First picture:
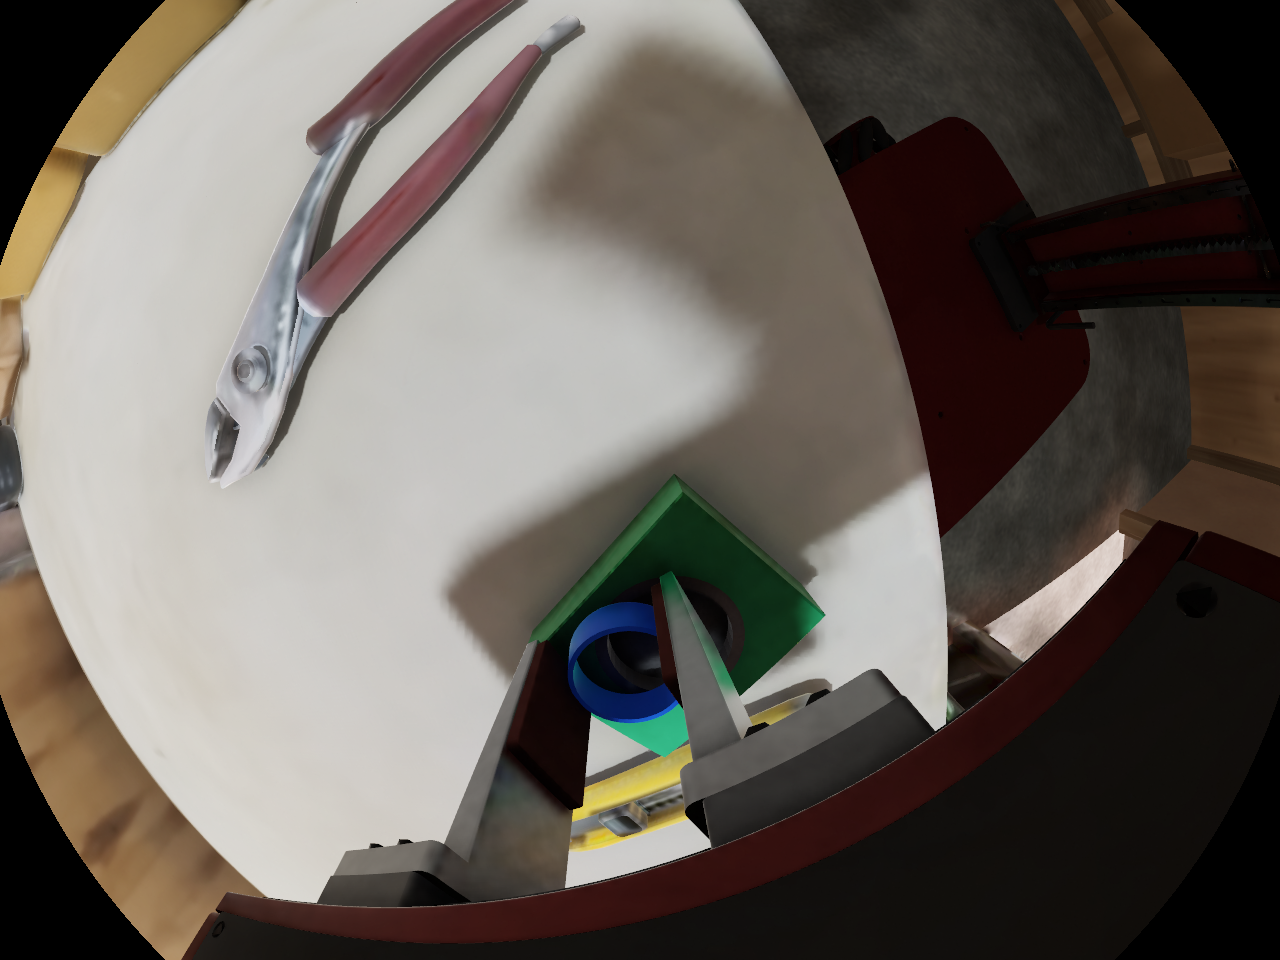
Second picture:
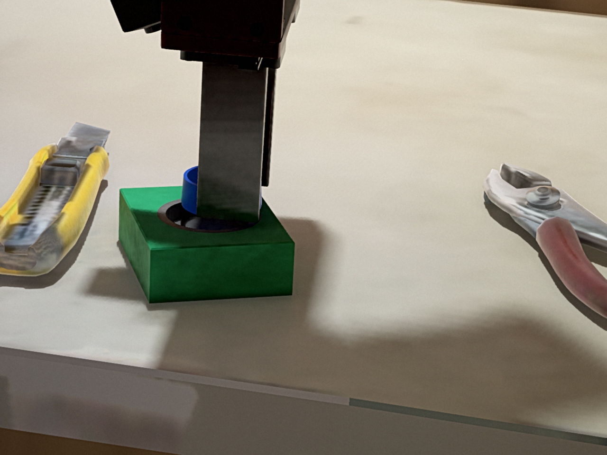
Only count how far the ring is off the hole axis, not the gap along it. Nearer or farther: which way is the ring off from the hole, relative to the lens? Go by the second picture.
Farther
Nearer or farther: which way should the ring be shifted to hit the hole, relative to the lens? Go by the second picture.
Nearer
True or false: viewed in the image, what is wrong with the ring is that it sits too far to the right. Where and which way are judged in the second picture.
True
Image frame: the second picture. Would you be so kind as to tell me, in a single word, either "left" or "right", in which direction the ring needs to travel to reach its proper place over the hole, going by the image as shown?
left
